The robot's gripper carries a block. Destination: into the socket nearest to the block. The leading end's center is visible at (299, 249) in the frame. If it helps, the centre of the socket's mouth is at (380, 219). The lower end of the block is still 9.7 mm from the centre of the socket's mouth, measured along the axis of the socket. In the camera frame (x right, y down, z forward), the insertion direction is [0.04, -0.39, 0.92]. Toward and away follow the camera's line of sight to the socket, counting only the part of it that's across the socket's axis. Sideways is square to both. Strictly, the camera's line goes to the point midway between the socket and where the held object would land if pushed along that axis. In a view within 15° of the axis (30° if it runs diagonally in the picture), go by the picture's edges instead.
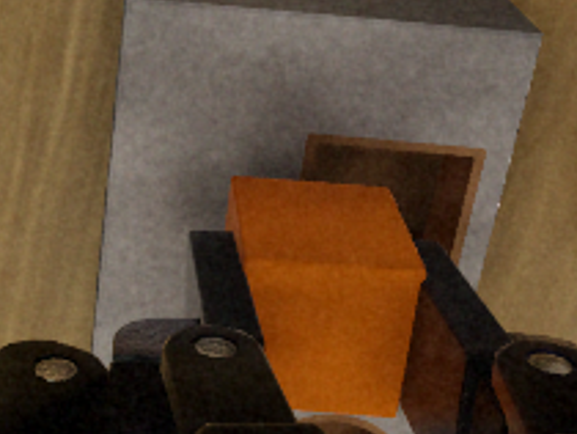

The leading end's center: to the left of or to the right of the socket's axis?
left
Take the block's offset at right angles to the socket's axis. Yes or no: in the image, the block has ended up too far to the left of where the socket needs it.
Yes
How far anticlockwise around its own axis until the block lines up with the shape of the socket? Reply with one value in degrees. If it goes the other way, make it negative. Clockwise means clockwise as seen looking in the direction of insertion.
-1
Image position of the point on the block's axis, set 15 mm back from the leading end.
(312, 299)
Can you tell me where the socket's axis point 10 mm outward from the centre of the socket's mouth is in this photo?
(393, 249)
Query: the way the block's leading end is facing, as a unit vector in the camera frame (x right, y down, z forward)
[0.05, -0.38, 0.92]
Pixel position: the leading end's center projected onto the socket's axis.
(392, 248)
